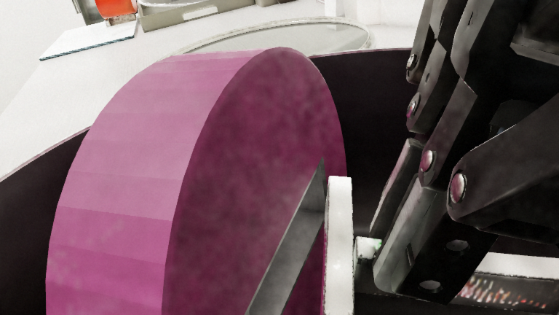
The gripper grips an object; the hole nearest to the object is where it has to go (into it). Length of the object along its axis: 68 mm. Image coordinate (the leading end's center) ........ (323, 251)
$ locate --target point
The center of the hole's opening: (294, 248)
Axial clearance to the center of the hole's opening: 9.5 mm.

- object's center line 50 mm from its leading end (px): (492, 269)
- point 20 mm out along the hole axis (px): (356, 257)
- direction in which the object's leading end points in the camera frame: [-0.99, -0.09, 0.08]
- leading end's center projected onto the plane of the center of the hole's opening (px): (294, 247)

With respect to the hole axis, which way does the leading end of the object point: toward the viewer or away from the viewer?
toward

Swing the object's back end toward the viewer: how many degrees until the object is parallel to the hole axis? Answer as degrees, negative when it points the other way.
+21

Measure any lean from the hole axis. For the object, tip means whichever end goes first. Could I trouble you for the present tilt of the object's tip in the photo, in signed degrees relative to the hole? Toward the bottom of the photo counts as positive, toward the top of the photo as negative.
+2°
